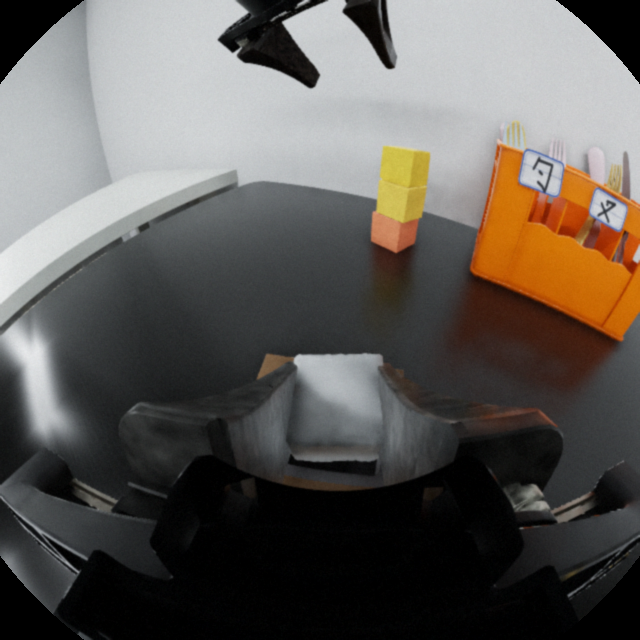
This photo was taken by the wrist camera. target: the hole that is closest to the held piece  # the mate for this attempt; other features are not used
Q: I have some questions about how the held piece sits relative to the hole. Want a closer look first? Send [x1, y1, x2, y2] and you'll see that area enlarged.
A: [210, 300, 420, 510]
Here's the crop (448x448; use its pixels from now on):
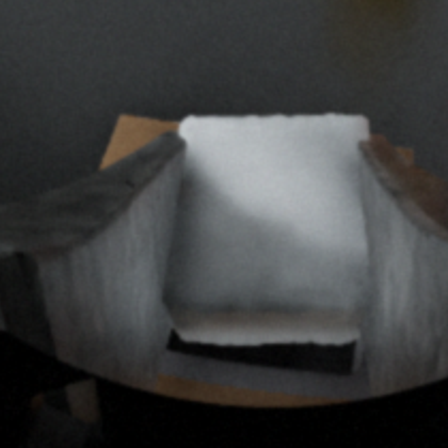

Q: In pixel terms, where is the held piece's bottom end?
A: (268, 261)

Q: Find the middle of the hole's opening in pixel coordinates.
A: (269, 269)

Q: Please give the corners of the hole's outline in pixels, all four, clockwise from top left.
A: (193, 173), (375, 195), (362, 378), (146, 346)

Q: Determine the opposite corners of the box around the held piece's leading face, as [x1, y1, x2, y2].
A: [172, 181, 361, 346]

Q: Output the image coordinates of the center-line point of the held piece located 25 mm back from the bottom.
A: (268, 208)

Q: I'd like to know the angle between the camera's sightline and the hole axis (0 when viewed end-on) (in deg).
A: 24°

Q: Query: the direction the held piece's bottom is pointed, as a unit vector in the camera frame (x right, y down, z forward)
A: [0.05, 0.65, 0.76]

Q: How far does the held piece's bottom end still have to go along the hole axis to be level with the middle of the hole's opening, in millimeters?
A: 2.0 mm

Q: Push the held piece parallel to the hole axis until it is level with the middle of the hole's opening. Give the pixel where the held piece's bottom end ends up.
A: (268, 265)

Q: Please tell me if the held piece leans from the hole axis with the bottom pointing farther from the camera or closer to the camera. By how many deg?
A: farther, 6°

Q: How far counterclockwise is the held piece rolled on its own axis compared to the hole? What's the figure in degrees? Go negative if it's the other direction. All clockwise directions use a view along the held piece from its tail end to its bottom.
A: 8

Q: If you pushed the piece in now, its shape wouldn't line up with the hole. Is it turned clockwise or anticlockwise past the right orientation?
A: It's turned anticlockwise past it.

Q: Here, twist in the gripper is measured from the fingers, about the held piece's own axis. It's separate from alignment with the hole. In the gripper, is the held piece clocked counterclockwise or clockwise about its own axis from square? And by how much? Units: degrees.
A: 0°

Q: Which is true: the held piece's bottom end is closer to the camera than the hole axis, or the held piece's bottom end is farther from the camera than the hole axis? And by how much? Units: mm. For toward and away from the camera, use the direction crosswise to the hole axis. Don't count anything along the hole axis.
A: farther, 0.9 mm

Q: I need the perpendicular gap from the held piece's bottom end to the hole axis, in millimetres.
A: 1.0 mm
